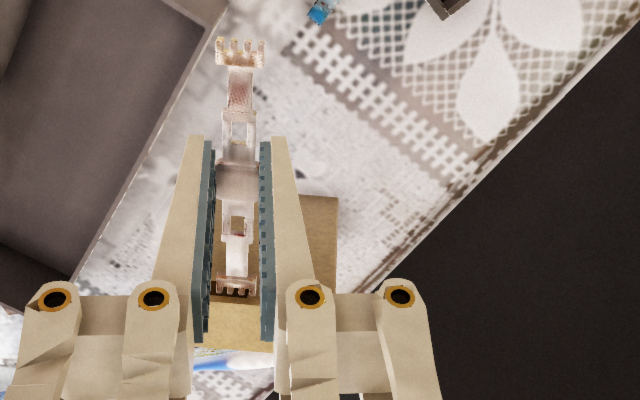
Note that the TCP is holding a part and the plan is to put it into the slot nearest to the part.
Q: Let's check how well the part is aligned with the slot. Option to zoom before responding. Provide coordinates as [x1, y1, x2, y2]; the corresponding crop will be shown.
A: [160, 210, 320, 370]
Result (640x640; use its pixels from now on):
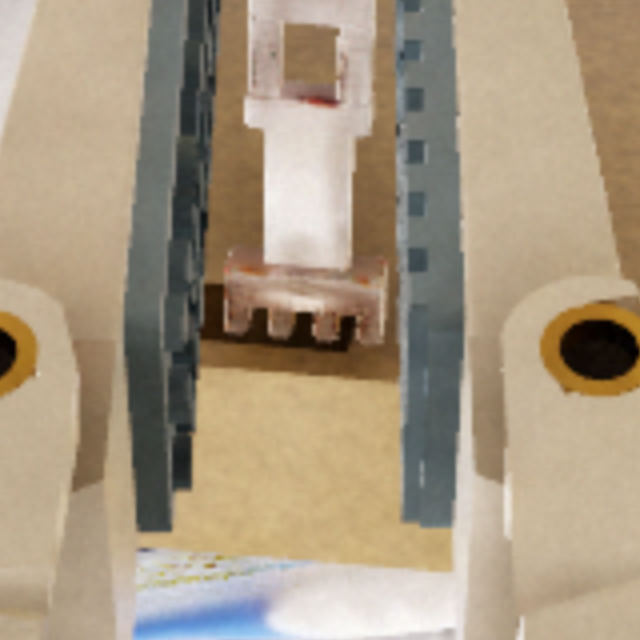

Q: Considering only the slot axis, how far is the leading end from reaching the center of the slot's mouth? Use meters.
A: 0.001 m

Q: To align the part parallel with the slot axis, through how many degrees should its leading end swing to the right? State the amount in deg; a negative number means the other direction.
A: 0

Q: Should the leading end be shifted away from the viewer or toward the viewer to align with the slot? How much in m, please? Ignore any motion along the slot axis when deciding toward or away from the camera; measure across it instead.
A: 0.002 m away

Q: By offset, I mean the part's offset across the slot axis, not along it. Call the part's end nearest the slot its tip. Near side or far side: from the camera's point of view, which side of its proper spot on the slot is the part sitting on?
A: Near side

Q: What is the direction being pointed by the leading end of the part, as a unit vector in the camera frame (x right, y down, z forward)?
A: [-0.08, 0.86, 0.51]

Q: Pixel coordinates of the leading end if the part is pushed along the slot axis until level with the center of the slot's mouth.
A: (305, 333)

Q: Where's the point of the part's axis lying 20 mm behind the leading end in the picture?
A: (309, 121)

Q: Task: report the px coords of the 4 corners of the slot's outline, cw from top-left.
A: (164, 279), (360, 295), (348, 352), (145, 335)

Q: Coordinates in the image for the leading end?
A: (305, 327)

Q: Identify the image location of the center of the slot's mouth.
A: (254, 315)
